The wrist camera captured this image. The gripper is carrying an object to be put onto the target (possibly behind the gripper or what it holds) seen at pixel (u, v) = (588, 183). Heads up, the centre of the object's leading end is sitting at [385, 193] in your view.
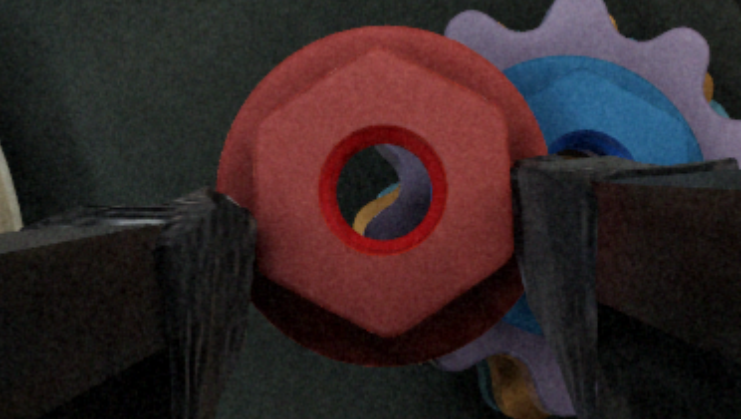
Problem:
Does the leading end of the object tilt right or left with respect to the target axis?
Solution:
right
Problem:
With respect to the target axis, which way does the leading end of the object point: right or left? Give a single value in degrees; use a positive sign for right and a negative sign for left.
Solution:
3
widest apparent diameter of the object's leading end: 339 px
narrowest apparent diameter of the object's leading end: 332 px
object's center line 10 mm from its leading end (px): [383, 190]
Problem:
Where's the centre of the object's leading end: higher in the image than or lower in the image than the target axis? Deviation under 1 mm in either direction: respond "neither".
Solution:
lower
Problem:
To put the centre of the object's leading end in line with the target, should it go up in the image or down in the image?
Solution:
up
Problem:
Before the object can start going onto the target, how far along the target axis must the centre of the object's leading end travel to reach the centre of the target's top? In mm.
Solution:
Hard to tell from nearly end-on: about 3 to 21 mm. A side view would settle it.
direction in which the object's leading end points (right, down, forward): [-0.03, 0.17, 0.98]
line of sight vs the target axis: 12°
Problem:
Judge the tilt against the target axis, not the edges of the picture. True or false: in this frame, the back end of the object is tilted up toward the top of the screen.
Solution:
False
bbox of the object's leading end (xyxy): [217, 27, 551, 365]
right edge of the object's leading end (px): [552, 194]
